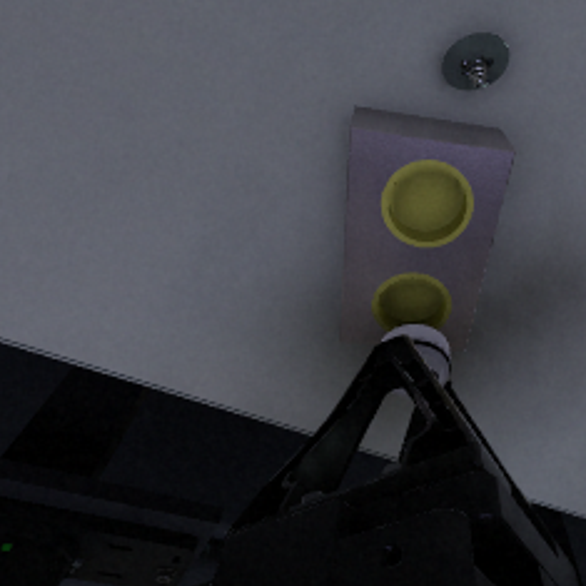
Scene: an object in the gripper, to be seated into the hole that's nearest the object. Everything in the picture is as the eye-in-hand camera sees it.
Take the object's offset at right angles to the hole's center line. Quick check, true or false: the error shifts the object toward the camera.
False
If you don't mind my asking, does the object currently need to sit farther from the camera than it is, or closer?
closer
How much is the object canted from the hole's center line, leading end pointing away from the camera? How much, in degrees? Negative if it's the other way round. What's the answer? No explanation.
-1
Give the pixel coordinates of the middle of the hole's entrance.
(412, 307)
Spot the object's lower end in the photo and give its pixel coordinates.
(414, 351)
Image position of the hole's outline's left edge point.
(377, 309)
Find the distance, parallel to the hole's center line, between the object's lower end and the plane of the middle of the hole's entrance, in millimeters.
20 mm
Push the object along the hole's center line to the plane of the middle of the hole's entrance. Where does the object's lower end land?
(412, 319)
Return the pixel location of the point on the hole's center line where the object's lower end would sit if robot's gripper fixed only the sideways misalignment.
(413, 338)
